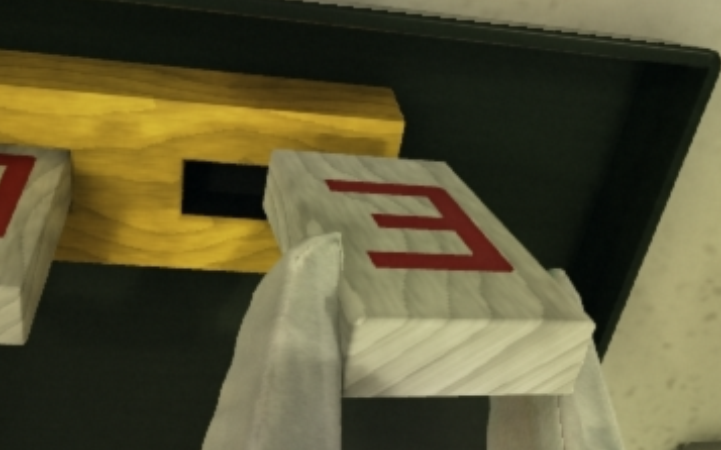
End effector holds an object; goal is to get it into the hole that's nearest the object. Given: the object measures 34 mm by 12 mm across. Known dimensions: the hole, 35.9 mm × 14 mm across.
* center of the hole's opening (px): x=268, y=196
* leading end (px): x=355, y=183
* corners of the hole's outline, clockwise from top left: x=182, y=159, x=357, y=173, x=347, y=230, x=178, y=219
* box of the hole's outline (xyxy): [178, 159, 357, 230]
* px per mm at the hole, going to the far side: 4.1
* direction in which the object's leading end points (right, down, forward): [-0.25, -0.43, 0.87]
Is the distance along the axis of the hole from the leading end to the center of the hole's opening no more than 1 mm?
no
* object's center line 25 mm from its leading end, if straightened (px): x=374, y=261
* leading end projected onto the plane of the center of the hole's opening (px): x=344, y=138
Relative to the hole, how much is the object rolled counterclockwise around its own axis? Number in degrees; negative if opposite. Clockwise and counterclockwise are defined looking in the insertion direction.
-3
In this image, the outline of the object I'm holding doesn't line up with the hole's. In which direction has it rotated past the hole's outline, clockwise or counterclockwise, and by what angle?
Clockwise, 3°.
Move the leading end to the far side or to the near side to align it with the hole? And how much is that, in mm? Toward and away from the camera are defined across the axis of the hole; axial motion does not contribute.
11.1 mm to the far side
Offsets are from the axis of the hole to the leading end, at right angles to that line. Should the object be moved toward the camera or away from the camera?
away from the camera
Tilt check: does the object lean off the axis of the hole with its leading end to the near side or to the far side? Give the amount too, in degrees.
4° to the far side
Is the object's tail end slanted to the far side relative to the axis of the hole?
no
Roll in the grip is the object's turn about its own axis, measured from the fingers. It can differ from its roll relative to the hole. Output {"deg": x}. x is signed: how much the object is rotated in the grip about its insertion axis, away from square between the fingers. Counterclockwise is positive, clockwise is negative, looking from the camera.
{"deg": 12}
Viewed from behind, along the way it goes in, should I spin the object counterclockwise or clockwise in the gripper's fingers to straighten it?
clockwise
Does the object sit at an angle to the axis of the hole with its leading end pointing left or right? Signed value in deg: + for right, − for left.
-9
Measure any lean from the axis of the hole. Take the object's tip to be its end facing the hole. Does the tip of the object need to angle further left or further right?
Further right
